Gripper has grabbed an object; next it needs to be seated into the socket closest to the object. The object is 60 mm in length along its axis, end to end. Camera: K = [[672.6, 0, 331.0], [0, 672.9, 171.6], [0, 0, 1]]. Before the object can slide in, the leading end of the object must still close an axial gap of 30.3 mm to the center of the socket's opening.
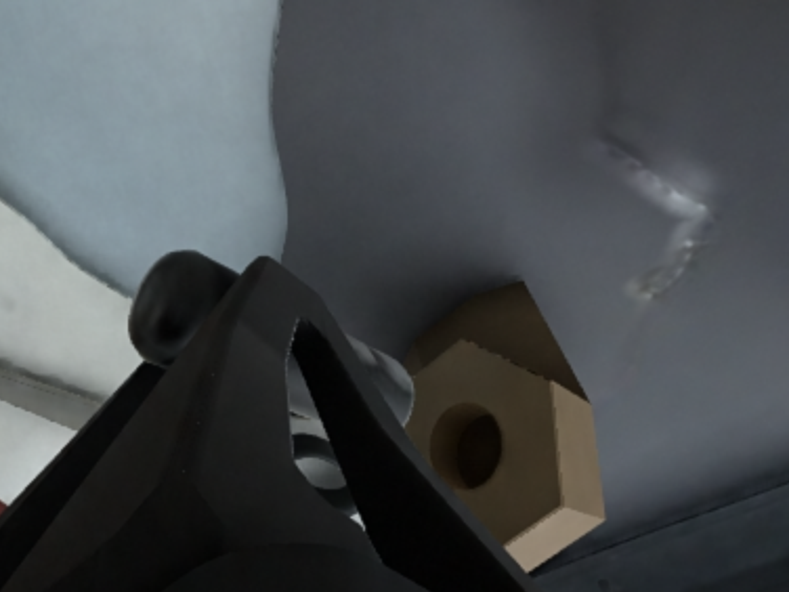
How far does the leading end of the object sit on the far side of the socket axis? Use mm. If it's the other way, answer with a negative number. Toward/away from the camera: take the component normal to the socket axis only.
1.8
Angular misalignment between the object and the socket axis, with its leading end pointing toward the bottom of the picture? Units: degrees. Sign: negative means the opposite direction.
1.3
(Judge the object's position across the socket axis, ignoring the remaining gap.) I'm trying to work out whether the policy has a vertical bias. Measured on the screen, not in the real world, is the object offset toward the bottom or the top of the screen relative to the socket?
Top
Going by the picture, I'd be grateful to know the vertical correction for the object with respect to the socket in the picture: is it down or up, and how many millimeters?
Down, 2.2 mm
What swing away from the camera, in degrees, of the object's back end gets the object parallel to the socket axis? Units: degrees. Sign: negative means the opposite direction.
-3.1
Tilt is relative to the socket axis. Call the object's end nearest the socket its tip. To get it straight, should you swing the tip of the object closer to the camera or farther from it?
farther
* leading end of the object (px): [388, 403]
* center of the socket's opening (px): [464, 444]
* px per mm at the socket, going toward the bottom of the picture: 4.6
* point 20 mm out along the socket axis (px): [418, 427]
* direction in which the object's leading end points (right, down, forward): [0.64, 0.47, 0.61]
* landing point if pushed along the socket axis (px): [460, 432]
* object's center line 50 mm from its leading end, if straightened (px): [209, 332]
